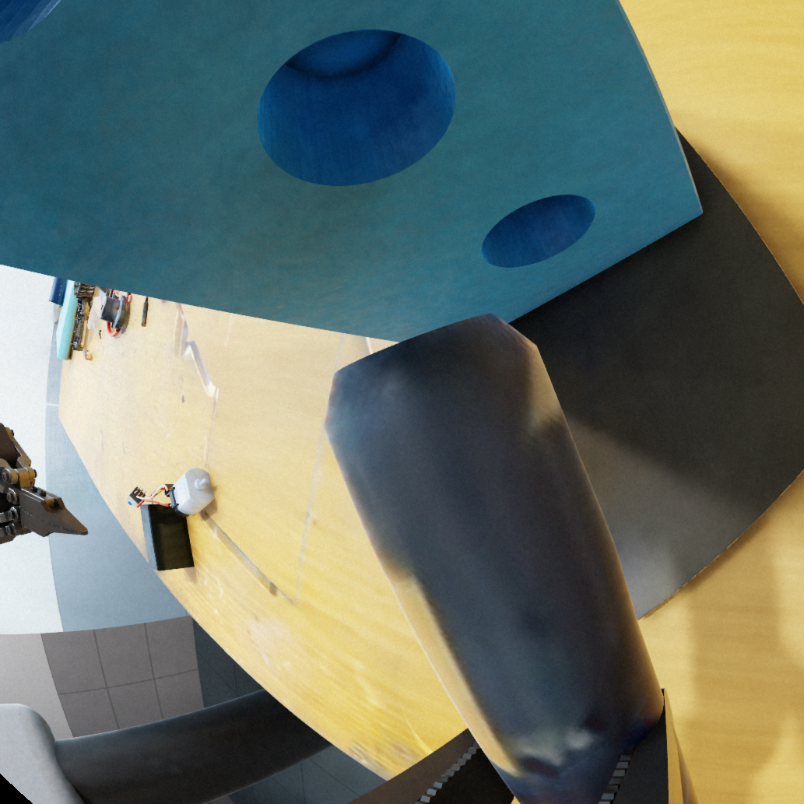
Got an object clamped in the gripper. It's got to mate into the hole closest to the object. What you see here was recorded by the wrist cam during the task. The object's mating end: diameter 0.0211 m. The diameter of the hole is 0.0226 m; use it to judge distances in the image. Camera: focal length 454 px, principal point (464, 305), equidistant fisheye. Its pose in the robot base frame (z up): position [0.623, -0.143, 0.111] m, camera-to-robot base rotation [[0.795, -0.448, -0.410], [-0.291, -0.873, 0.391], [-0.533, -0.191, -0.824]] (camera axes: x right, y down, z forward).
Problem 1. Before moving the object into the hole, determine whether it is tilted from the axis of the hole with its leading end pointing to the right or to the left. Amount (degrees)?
Left, 5°

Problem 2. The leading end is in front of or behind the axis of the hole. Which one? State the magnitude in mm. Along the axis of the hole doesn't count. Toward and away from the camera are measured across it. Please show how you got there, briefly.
Leading end at (414, 346), hole at (359, 117)
Gap along the axis ≈ 25.1 mm
Pushed straight in, it lands at (365, 152)
Its miss has a component of 35.7 px away from the viewer
Scale that way ≈ 6.24 px/mm
Offset = 35.7 / 6.24 = 5.7 mm
Answer: Behind, 5.7 mm

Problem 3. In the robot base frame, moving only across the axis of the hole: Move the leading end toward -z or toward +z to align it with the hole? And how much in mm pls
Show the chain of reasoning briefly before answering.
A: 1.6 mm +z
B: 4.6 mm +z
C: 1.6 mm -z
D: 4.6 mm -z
Move to the right ≈ 0.2 mm, along [0.83, 0.00, -0.56]
Move away from the viewer ≈ -5.7 mm, along [-0.56, 0.00, -0.83]
z: 0.2 × -0.56 + -5.7 × -0.83 = 4.6 mm
Answer: B

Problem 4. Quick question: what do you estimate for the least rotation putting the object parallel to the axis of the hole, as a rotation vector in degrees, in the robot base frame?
[-15, 0, 4]

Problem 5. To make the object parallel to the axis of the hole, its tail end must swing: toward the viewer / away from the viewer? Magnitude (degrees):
Toward, 15°

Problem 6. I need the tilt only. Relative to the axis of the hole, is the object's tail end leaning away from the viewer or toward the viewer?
Away

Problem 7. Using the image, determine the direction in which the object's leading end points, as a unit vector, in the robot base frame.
[0.07, 0.96, 0.25]
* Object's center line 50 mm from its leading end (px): (581, 736)
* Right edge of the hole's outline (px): (457, 96)
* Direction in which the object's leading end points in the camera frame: [-0.36, -0.92, 0.14]
